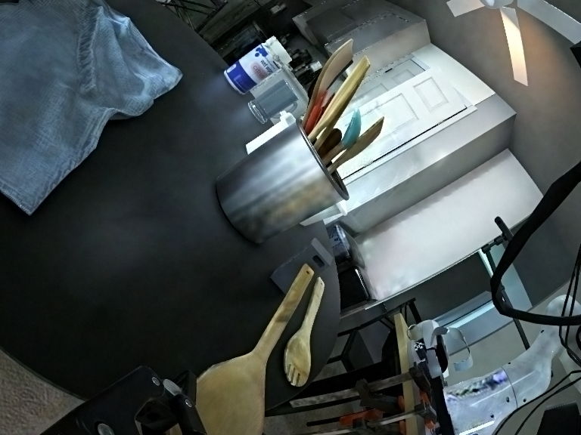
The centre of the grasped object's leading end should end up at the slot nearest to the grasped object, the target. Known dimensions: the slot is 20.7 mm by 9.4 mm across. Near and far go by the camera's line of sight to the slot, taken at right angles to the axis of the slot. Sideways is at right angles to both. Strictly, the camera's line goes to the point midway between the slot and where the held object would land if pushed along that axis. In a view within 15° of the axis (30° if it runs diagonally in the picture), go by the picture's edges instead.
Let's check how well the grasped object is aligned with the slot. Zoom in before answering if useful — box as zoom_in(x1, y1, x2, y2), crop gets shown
zoom_in(250, 220, 350, 320)
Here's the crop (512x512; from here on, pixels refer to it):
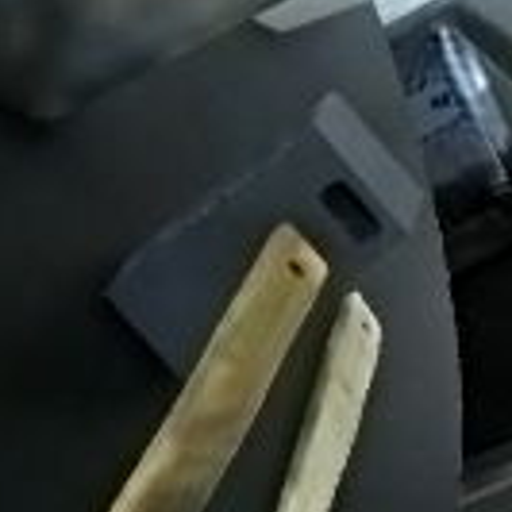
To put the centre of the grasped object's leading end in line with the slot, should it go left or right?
right
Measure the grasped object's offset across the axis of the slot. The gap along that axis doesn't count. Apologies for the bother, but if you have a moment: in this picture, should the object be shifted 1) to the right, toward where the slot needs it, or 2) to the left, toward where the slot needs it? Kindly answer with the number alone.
1
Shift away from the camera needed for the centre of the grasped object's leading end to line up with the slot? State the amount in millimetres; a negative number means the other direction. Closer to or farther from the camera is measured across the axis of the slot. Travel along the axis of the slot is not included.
-11
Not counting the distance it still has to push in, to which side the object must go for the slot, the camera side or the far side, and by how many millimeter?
To the camera side, 11 mm.
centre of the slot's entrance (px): (350,212)
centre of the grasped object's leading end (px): (301,249)
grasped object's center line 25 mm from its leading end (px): (283,284)
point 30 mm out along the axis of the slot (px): (333,251)
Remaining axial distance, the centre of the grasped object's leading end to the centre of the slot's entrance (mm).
Unclear at this size: probably 0 to 27 mm. A closer look would settle it.
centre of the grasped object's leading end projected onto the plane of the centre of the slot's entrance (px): (310,231)
